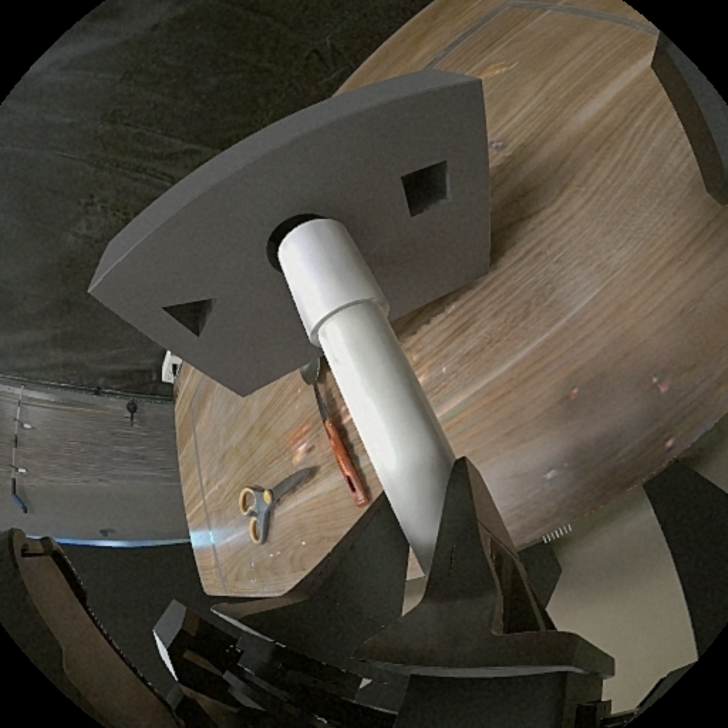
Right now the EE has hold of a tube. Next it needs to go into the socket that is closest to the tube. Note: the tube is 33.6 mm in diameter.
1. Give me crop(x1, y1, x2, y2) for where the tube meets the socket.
crop(150, 100, 600, 550)
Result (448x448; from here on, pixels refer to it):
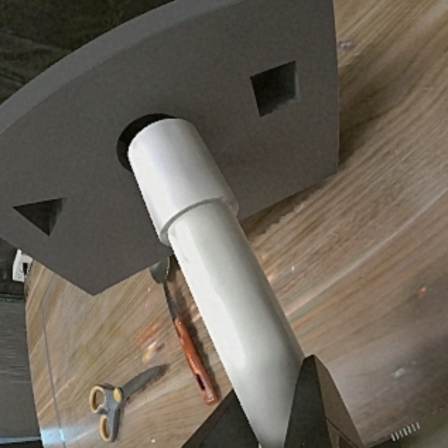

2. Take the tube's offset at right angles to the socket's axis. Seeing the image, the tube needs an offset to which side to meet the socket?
The left

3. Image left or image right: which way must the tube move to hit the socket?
Image left

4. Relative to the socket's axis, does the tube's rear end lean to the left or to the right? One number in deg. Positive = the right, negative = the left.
0.8

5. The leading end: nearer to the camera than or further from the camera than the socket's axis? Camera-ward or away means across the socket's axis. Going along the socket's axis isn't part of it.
nearer

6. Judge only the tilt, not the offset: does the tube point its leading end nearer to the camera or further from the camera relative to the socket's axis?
nearer

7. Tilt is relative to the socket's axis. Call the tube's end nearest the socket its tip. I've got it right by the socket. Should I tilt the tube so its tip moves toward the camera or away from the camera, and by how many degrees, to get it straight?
Tip away from the camera, 13.2°
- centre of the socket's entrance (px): (153, 146)
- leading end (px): (163, 146)
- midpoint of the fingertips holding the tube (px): (277, 380)
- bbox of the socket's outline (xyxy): [116, 113, 188, 175]
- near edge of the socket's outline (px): (140, 117)
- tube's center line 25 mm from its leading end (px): (182, 186)
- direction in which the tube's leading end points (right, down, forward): [-0.40, -0.86, 0.30]
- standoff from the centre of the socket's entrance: 6.3 mm
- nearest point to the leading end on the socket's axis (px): (156, 153)
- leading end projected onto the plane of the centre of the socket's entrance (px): (160, 139)
